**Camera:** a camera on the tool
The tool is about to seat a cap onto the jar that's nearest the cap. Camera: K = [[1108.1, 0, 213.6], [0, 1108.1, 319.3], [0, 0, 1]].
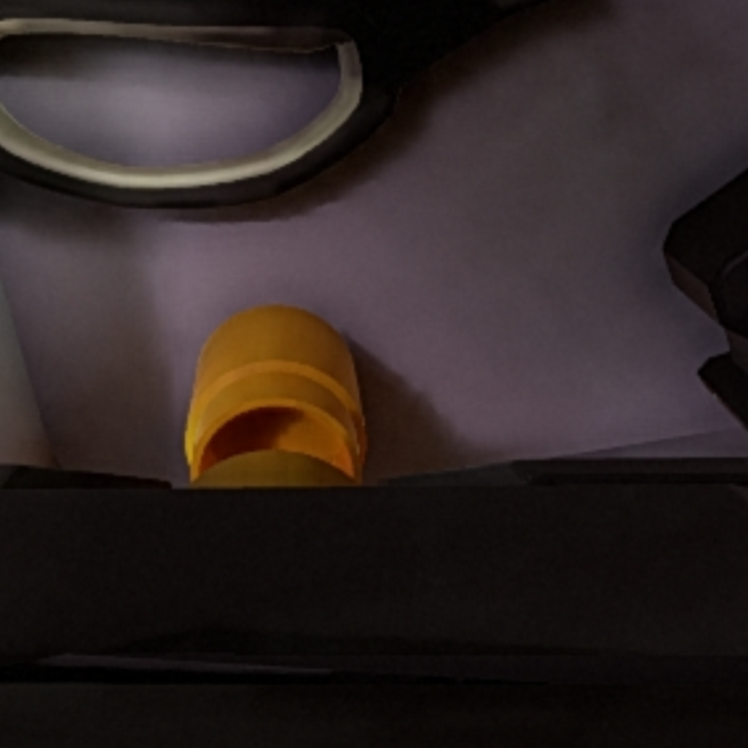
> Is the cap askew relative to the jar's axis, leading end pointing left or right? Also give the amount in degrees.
0 degrees
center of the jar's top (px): [275, 476]
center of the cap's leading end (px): [274, 552]
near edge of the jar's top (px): [275, 397]
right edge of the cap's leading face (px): [388, 553]
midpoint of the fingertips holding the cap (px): [274, 530]
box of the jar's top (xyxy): [190, 398, 361, 550]
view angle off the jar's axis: 28 degrees
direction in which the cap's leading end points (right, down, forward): [0.05, -0.31, 0.95]
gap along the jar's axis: 19.8 mm
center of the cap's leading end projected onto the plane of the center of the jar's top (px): [274, 478]
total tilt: 2 degrees
